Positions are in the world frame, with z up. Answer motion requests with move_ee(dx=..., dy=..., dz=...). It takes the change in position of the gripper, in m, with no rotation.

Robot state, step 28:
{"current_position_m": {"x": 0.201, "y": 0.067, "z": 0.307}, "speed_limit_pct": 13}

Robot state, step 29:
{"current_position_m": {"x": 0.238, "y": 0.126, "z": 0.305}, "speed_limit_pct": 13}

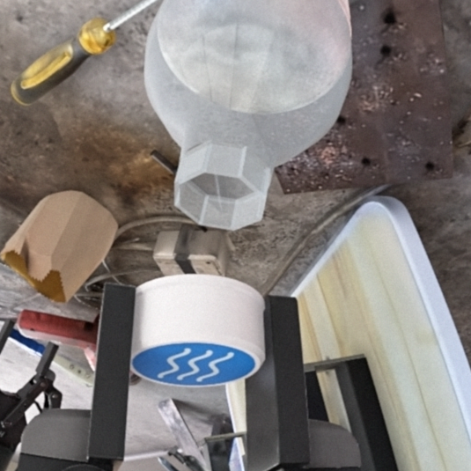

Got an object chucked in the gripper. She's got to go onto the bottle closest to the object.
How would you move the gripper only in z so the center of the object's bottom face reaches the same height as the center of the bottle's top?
move_ee(dx=0.000, dy=0.000, dz=-0.034)
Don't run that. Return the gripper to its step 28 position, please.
move_ee(dx=-0.037, dy=-0.059, dz=0.002)
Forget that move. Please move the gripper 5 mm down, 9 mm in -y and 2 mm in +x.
move_ee(dx=0.002, dy=-0.009, dz=-0.005)
